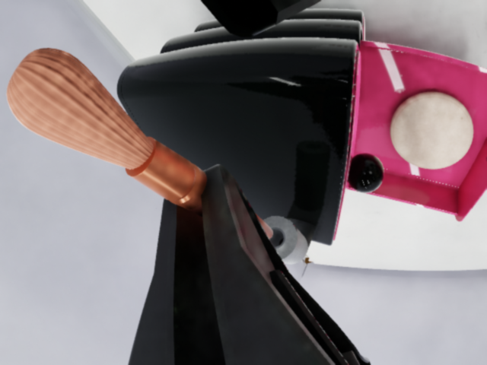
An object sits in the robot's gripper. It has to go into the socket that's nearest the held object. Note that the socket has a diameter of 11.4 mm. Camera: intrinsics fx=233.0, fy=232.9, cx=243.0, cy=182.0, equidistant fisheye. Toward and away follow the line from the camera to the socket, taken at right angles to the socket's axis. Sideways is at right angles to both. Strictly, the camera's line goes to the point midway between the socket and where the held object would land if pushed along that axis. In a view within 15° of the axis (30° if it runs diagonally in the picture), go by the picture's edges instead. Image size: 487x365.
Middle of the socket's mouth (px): (274, 238)
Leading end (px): (268, 233)
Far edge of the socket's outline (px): (267, 233)
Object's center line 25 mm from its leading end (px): (252, 224)
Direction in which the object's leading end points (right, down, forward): [0.38, 0.37, 0.85]
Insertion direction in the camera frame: [0.37, 0.36, 0.86]
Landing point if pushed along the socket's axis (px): (277, 239)

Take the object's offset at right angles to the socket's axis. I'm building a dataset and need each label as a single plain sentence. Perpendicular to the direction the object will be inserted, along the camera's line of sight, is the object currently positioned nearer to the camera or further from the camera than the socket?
It is positioned nearer to the camera.

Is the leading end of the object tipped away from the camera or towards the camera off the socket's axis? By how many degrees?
1° towards
